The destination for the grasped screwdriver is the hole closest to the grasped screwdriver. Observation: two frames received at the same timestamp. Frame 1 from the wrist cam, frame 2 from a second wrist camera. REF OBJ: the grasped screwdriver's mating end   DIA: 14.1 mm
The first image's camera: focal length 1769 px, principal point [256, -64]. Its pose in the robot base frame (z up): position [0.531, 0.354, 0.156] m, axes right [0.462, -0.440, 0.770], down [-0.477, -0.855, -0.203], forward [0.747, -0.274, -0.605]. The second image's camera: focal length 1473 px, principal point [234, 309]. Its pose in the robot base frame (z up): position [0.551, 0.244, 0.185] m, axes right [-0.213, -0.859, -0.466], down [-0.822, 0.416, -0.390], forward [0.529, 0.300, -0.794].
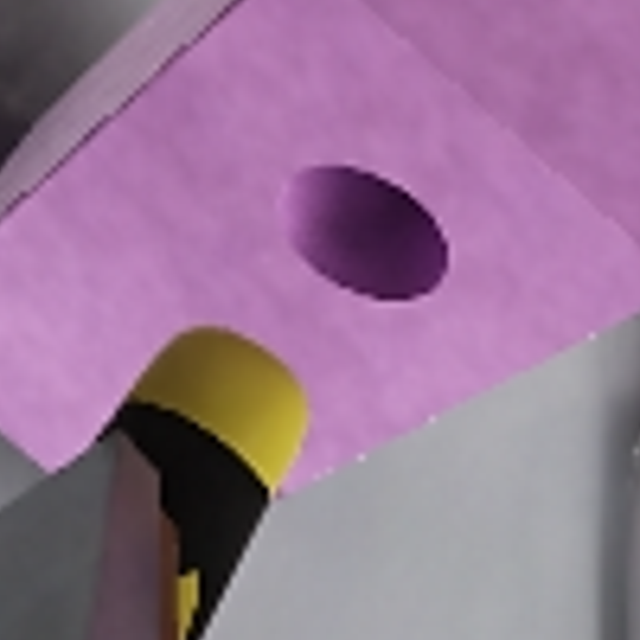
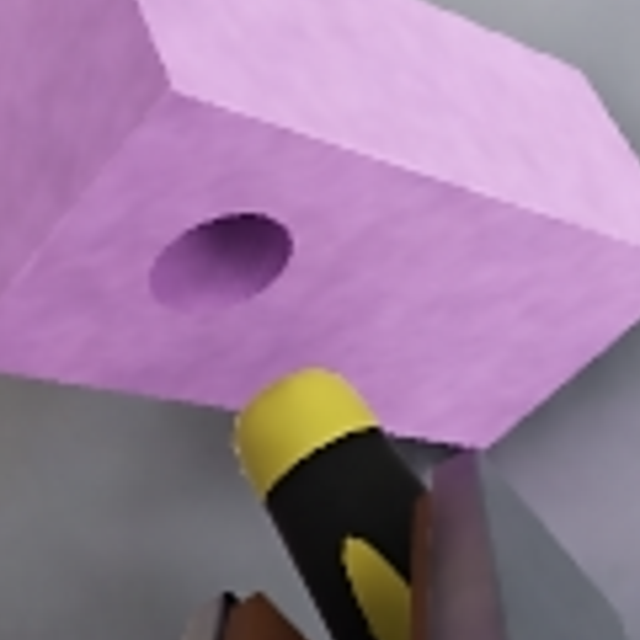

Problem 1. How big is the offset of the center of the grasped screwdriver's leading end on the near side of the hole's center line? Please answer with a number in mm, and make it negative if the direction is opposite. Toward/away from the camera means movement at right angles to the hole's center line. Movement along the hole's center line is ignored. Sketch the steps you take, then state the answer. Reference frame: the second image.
The second image: leading end at [275, 392], hole at [221, 265]
The first image: leading end at [255, 355], hole at [361, 234]
Let g be the gap along the axis, d the offset away from the second image's camera, and s the offset to the right in the second image
s ≈ 0.2 mm
In the second image it looks 13.6 mm out along the axis: 0.81 g + 0.58 d = 13.6
In the first image it looks -2.9 mm across the axis (right is positive): -0.84 d + 0.54 s = -2.9
Solving: g = 14.2 mm, d = 3.6 mm
Answer: -3.6
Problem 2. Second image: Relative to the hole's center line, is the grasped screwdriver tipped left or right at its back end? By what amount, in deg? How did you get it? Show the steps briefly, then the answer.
Leading end at [275, 392]
20 mm back along its center line: [384, 562]
If it were straight, that would be at [346, 568]
The difference has a component of 37.2 px right
At about 10.87 px/mm, that's 37.2 / 10.87 = 3.4 mm
Its back end leans asin(3.4 / 20) = 10° that way, so its leading end points left
Answer: 10° right
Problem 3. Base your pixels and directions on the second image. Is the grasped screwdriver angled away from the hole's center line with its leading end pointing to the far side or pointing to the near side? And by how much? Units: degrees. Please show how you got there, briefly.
If it were straight, the grasped screwdriver would be seen about 60° from end-on
It's seen about 70° from end-on
Its back end leans 70 - 60 = 10° to the far side, so its leading end points to the near side
Answer: 10° to the near side
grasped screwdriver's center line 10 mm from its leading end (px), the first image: [189, 462]
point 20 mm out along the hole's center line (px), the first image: [264, 417]
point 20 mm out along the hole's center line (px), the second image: [286, 424]
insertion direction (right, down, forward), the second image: [-0.31, -0.77, 0.56]
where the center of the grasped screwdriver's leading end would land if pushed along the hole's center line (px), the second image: [231, 283]
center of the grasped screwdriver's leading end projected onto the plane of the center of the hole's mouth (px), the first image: [323, 231]
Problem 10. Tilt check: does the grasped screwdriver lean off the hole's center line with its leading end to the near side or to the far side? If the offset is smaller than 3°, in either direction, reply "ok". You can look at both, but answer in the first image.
near side
